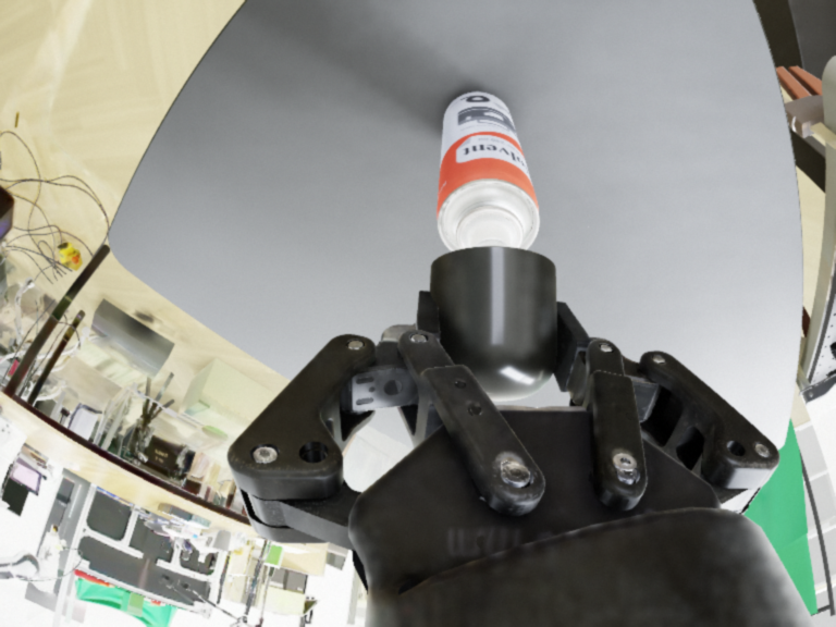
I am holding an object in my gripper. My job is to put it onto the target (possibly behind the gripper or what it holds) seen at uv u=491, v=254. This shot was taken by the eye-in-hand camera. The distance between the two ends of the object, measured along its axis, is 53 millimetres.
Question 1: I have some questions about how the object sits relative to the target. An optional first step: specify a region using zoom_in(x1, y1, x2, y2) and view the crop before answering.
zoom_in(300, 170, 600, 470)
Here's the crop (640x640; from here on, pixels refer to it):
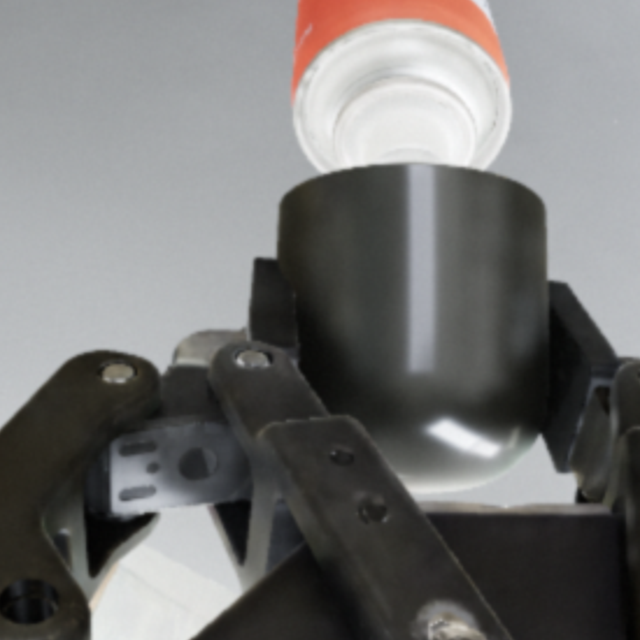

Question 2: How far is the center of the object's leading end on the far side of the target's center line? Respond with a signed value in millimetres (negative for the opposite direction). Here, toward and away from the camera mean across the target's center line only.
-3.8

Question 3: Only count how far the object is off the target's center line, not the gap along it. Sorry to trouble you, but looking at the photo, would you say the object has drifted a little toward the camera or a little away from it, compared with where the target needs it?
toward

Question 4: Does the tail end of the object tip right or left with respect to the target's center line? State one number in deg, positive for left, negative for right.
+5

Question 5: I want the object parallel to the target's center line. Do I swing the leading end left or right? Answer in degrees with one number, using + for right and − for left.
-5

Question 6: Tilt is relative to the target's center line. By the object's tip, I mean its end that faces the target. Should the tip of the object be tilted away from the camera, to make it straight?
Yes

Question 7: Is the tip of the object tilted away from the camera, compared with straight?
No

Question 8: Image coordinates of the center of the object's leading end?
(412, 214)

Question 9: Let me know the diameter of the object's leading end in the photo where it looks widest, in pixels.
267 px

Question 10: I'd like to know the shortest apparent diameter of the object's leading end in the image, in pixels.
92 px

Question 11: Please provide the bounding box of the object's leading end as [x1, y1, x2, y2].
[278, 162, 545, 254]

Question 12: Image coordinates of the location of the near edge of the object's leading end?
(401, 162)

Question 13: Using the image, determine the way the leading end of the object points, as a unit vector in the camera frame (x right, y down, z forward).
[0.06, -0.97, 0.23]

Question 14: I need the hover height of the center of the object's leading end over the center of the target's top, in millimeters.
15.2 mm

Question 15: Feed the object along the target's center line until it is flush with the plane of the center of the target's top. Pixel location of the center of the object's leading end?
(408, 166)
